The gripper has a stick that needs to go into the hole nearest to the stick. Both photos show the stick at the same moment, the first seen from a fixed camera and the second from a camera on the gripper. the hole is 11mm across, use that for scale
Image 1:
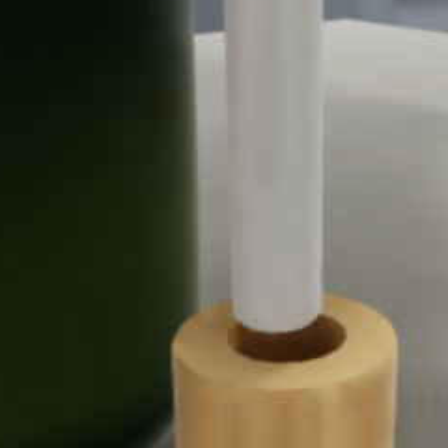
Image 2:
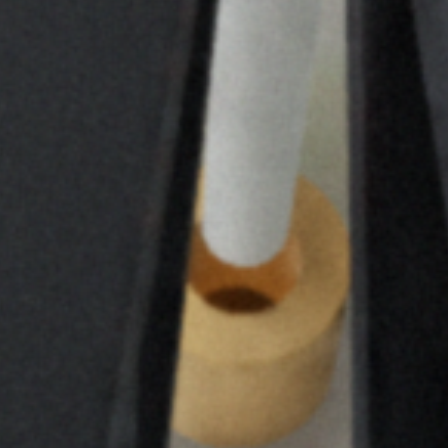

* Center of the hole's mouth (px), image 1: [287, 335]
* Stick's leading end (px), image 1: [277, 316]
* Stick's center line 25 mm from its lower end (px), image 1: [274, 40]
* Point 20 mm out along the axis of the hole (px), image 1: [287, 127]
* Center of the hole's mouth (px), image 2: [242, 258]
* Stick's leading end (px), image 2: [244, 229]
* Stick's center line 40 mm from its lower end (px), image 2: [264, 39]
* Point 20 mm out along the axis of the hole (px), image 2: [248, 174]
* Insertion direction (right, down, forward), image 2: [-0.02, 0.44, 0.90]
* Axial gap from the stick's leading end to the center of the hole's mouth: 2.7 mm
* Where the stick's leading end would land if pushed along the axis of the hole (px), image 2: [244, 240]
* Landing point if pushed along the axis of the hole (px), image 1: [277, 343]
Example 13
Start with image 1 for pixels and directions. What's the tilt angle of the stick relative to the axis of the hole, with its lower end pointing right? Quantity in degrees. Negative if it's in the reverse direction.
+1
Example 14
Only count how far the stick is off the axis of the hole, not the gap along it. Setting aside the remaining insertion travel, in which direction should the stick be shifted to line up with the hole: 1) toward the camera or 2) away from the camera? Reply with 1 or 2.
2
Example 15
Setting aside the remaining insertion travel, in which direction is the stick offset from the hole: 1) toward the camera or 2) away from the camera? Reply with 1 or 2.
1
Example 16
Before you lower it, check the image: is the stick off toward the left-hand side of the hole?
Yes
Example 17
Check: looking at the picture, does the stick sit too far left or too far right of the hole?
Too far left
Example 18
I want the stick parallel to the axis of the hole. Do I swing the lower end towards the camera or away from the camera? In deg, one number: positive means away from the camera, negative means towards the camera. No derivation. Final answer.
0
